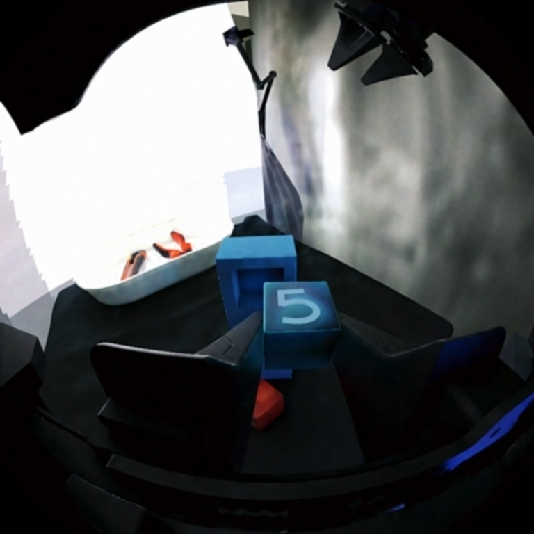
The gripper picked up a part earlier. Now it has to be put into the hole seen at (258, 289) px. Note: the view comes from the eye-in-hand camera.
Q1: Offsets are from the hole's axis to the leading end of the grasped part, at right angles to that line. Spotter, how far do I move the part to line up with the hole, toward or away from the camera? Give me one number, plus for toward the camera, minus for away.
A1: -11.0 mm
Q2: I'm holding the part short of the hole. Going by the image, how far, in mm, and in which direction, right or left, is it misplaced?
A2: 19.6 mm, right
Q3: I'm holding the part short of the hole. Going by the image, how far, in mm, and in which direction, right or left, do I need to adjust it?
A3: 19.6 mm, left
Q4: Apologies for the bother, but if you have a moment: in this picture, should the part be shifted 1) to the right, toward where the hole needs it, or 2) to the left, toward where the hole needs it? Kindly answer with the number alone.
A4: 2
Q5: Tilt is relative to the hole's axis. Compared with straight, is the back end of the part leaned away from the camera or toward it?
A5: Away from the camera
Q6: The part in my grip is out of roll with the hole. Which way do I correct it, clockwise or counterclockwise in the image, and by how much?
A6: Counterclockwise, by 2°.
